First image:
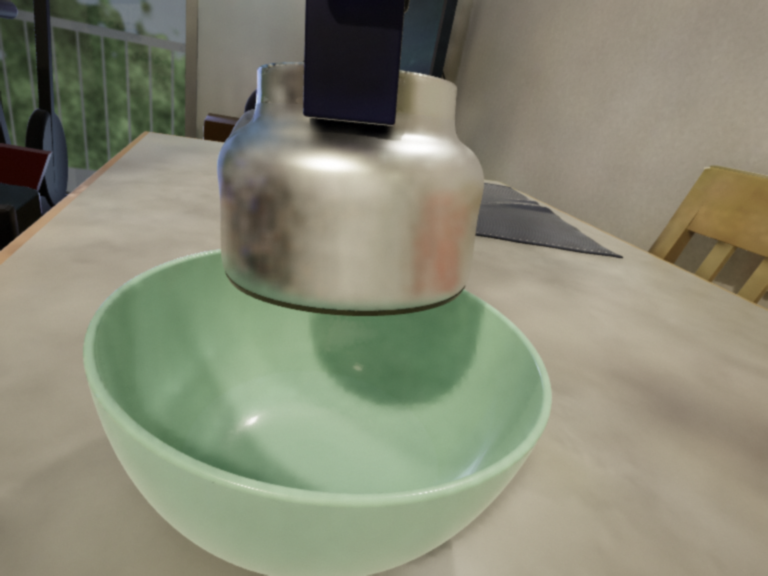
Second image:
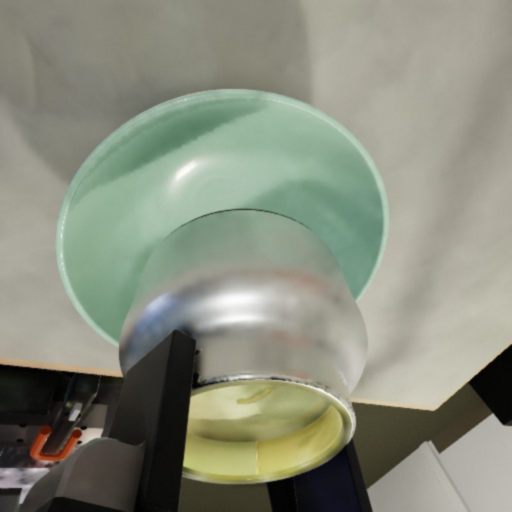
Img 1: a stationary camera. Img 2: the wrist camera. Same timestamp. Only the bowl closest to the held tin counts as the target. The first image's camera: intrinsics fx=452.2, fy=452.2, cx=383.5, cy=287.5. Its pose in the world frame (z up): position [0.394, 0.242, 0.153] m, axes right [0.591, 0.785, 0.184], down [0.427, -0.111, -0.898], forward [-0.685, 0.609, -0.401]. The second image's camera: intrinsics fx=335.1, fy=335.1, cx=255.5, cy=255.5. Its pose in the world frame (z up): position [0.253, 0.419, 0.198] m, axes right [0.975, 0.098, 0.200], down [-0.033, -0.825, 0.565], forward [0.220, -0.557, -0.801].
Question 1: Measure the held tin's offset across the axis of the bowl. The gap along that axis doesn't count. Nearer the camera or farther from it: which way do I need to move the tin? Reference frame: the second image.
Farther from it.
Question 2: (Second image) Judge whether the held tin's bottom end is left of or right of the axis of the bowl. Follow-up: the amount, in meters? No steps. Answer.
0.0003 m left
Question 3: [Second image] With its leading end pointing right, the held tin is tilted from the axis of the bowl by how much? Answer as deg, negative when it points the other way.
8
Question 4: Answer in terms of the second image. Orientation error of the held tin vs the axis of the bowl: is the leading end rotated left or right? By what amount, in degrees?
8° right
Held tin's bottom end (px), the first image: [348, 272]
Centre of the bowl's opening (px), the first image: [337, 321]
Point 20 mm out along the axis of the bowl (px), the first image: [345, 270]
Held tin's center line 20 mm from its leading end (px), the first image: [351, 213]
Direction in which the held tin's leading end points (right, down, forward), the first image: [-0.08, 0.94, 0.32]
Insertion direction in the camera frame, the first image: [-0.18, 0.90, 0.40]
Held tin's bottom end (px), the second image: [242, 291]
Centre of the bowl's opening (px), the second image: [237, 268]
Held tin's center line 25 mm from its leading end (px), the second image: [244, 338]
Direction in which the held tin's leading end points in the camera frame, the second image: [-0.06, -0.59, 0.81]
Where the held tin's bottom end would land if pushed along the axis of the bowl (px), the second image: [236, 265]
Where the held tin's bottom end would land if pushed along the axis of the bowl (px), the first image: [340, 319]
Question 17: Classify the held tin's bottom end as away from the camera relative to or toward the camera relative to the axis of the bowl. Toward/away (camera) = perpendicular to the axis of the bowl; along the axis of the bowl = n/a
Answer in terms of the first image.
Away
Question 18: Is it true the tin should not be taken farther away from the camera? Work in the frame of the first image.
Yes
